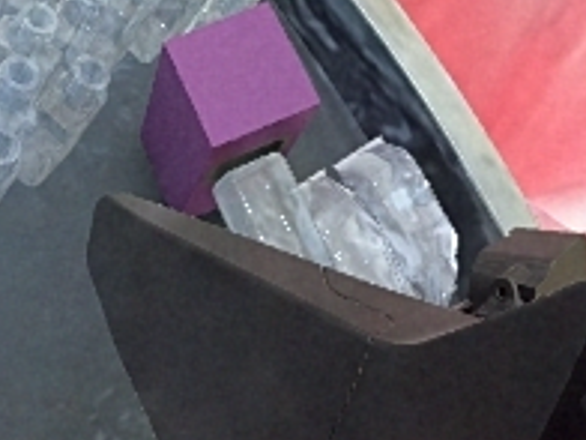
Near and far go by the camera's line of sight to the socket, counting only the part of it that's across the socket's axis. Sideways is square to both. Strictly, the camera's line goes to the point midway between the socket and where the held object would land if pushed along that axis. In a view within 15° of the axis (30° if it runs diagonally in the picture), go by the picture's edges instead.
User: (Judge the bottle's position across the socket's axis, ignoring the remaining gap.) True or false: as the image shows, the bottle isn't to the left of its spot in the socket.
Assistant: False

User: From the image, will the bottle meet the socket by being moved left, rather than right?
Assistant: No

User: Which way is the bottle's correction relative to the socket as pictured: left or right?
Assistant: Right
